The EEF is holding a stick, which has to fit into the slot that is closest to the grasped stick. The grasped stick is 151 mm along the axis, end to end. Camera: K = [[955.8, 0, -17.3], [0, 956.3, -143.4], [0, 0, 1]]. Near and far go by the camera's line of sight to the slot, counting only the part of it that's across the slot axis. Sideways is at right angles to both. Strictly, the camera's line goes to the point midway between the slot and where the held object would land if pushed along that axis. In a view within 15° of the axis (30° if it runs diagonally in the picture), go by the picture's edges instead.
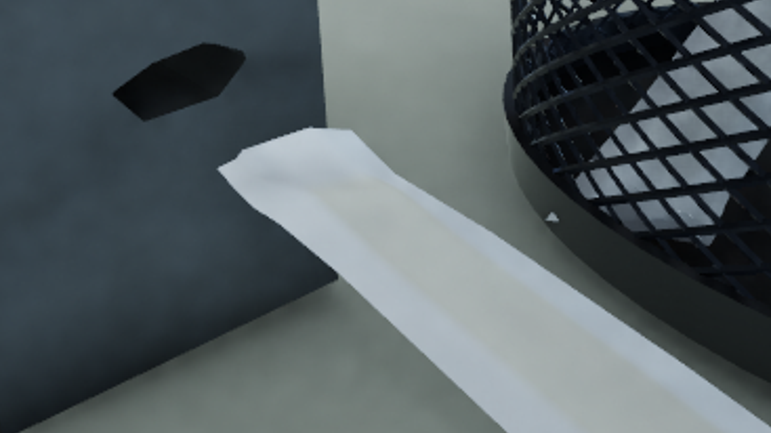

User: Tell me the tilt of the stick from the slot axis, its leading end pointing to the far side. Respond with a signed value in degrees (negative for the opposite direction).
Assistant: 6
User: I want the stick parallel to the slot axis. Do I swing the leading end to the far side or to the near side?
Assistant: Near side
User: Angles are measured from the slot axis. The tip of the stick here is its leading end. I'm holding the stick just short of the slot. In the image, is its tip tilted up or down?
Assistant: Up
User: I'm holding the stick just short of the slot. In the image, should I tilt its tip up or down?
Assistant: Down
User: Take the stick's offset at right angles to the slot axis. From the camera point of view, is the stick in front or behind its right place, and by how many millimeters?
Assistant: In front, 2 mm
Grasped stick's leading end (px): (280, 149)
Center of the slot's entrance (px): (181, 79)
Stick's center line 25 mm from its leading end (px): (591, 405)
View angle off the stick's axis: 41 degrees
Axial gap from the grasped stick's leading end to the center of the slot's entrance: 14 mm
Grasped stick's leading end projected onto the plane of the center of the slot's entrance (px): (164, 78)
